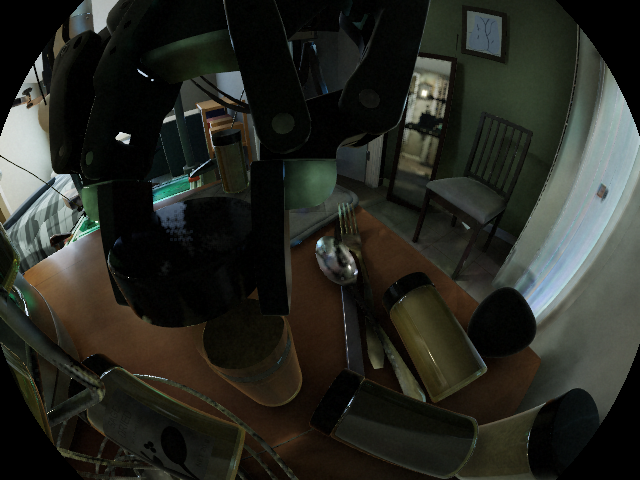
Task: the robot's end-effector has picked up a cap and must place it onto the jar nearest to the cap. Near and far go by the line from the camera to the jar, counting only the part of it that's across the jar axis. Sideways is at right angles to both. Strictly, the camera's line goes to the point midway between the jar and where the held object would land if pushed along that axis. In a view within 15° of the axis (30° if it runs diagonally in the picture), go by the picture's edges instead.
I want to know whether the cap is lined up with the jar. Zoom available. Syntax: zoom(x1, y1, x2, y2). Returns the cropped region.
zoom(70, 150, 380, 460)
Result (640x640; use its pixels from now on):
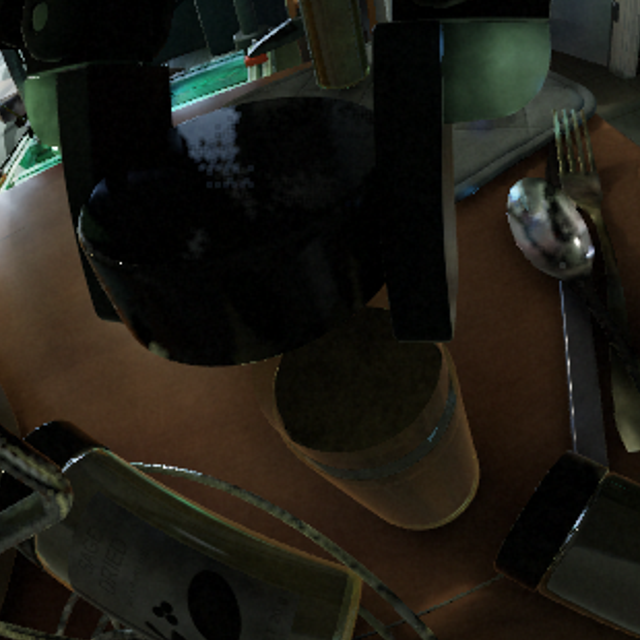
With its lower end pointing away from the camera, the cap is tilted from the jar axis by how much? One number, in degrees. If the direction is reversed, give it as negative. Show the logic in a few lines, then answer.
Lower end at [255, 244]
10 mm back along its center line: [234, 182]
If it were straight, that would be at [228, 191]
The difference has a component of 5.6 px further from the camera
At about 4.28 px/mm, that's 5.6 / 4.28 = 1.3 mm
Its tail end leans asin(1.3 / 10) = 7° that way, so its lower end points nearer to the camera
=> -7
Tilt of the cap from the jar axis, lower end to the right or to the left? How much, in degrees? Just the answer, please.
left, 7°
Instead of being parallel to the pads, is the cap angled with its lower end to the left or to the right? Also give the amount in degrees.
0°
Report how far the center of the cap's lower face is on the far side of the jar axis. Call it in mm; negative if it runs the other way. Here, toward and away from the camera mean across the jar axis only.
-0.4
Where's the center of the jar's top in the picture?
[354, 377]
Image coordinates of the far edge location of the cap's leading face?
[227, 183]
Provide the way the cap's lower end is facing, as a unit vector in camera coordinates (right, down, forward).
[-0.01, 0.86, 0.52]
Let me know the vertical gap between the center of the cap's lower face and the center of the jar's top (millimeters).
45.0 mm
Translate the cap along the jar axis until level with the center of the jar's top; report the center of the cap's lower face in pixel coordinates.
[341, 386]
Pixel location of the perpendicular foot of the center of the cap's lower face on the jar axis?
[275, 231]
